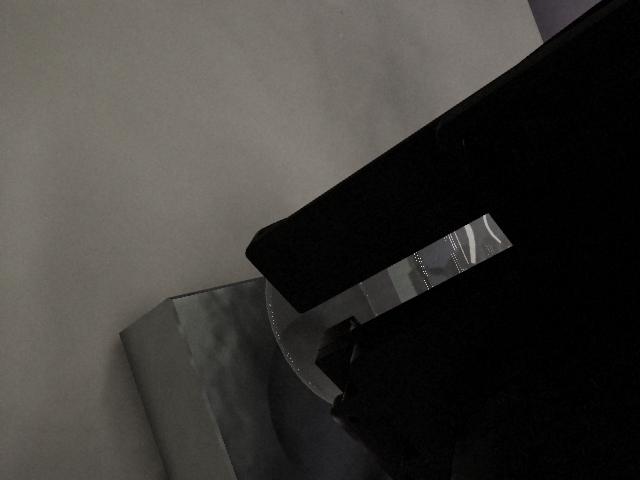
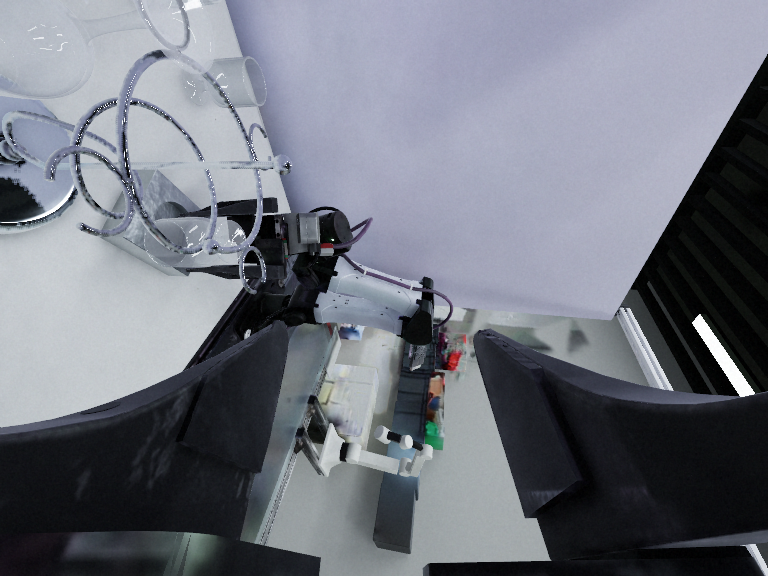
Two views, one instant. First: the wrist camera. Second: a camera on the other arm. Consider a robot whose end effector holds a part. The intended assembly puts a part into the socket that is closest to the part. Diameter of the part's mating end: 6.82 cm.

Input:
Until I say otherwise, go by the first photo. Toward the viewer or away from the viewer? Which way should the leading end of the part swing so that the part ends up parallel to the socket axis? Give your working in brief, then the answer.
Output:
Leading end at [330, 321]
50 mm back along its center line: [437, 266]
If it were straight, that would be at [430, 272]
The difference has a component of 10.2 px away from the viewer
At about 1.59 px/mm, that's 10.2 / 1.59 = 6.4 mm
Its tail end leans asin(6.4 / 50) = 7° that way, so its leading end points toward the viewer
Final answer: Away
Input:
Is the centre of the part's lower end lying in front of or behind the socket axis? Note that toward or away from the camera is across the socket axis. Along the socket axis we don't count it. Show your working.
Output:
The first photo: leading end at [330, 321], socket at [345, 401]
The second photo: leading end at [167, 243], socket at [174, 227]
Let g be the gap along the axis, d the offset away from the first photo's camera, and s the offset downward in the first photo
s ≈ -29.8 mm
In the first photo it looks 4.2 mm out along the axis: 0.72 g + 0.7 d + 0.06 s = 4.2
In the second photo it looks -9.6 mm out along the axis: 0.72 g - 0.58 d + 0.38 s = -9.6
Solving: g = 5.1 mm, d = 3.3 mm
Final answer: Behind
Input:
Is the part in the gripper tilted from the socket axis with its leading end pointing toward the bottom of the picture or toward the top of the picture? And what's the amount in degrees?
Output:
Down, 1 degree
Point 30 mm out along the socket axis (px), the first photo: [404, 380]
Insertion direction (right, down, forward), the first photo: [-0.65, 0.41, 0.64]
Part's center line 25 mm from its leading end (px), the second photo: [181, 242]
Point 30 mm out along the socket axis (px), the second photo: [192, 227]
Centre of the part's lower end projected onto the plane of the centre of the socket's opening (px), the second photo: [164, 243]
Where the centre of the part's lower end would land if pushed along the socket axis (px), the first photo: [322, 325]
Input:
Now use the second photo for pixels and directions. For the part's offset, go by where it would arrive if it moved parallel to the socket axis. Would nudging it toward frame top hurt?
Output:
No
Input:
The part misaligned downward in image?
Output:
Yes
